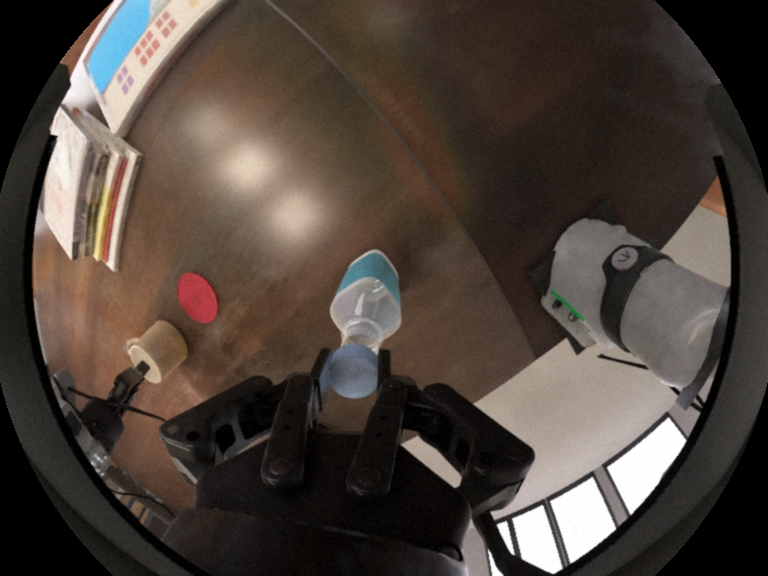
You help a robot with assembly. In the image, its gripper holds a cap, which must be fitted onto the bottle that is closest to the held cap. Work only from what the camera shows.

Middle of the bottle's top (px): (359, 349)
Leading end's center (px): (355, 365)
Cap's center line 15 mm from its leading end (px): (353, 377)
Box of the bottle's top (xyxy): [341, 333, 378, 363]
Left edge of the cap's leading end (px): (331, 361)
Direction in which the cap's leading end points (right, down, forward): [-0.02, -0.19, 0.98]
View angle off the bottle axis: 36 degrees
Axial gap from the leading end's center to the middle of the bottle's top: 2.41 cm
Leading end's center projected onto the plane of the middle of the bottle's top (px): (359, 344)
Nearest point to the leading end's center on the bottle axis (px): (356, 370)
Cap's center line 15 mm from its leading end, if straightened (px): (352, 381)
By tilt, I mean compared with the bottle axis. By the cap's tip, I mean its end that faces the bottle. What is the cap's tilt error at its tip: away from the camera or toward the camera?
The tip is off by 12° away from the camera.
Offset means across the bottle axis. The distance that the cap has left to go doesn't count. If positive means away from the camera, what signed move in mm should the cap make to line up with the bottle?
+4.3 mm
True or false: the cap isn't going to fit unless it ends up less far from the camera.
False
